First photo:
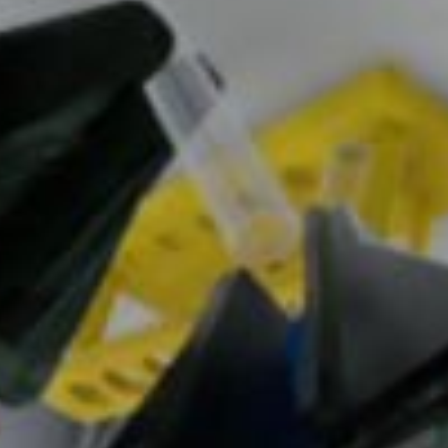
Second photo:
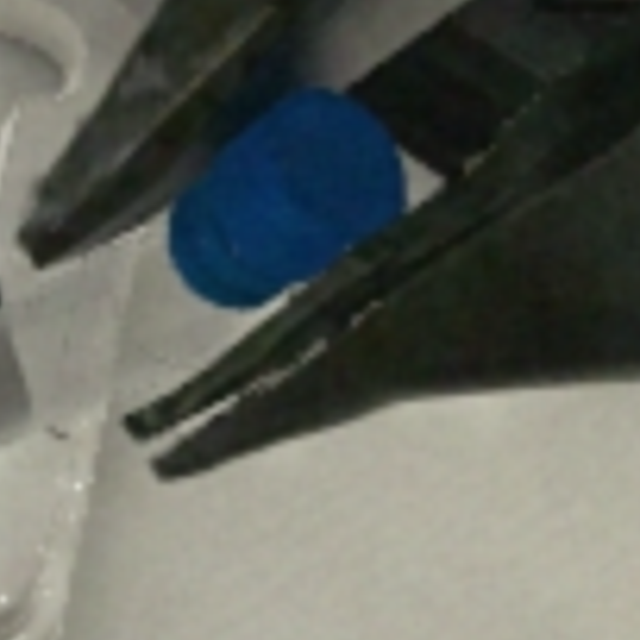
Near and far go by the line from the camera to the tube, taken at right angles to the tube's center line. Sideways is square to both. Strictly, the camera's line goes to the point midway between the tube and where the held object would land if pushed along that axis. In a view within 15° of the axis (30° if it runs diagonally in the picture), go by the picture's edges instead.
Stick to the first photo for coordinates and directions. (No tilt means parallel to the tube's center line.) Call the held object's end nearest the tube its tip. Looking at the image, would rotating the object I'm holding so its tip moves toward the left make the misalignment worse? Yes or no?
No
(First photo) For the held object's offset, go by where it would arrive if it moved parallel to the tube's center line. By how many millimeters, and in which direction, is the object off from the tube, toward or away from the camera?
6 mm away from the camera
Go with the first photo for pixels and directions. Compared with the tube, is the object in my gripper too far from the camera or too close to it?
It's too far from the camera.
